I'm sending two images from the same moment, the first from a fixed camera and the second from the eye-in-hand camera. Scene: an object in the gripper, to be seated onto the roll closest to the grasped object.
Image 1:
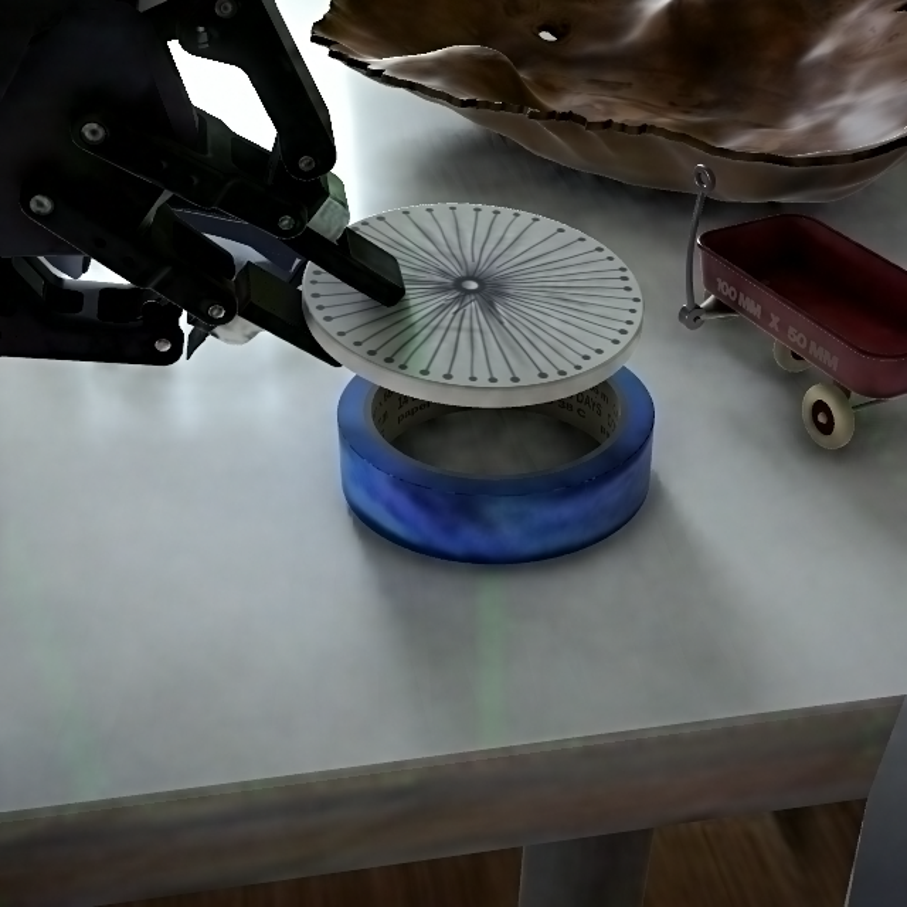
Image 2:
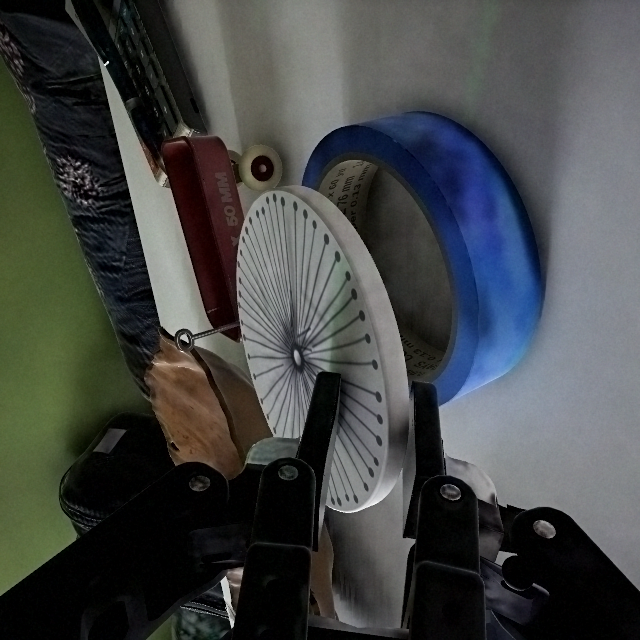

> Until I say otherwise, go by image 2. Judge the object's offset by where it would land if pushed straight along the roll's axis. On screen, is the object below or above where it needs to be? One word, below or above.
below
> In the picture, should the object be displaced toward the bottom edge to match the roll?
No
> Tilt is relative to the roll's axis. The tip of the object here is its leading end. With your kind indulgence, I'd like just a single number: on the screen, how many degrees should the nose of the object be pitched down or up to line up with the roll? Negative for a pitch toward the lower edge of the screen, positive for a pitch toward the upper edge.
+7°
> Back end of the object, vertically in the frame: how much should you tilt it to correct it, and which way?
7°, down
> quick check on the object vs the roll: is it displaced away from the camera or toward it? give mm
away from the camera, 6.9 mm
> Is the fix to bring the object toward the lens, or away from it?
Toward the lens, 6.9 mm.
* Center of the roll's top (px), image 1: (495, 405)
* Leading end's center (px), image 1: (472, 308)
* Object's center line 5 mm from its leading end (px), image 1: (473, 294)
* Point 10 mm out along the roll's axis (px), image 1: (495, 377)
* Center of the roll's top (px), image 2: (372, 274)
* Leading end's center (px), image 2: (317, 347)
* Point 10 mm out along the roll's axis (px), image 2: (347, 283)
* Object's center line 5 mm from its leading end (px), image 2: (303, 350)
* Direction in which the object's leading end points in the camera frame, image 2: [0.88, -0.21, 0.43]
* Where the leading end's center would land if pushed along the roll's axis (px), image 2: (379, 321)
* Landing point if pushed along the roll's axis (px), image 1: (472, 379)
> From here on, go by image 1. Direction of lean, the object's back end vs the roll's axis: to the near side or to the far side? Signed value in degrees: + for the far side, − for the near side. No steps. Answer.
-5
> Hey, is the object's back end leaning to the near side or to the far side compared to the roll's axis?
Near side
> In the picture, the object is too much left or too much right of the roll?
Too much left
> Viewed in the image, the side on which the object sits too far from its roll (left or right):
Left
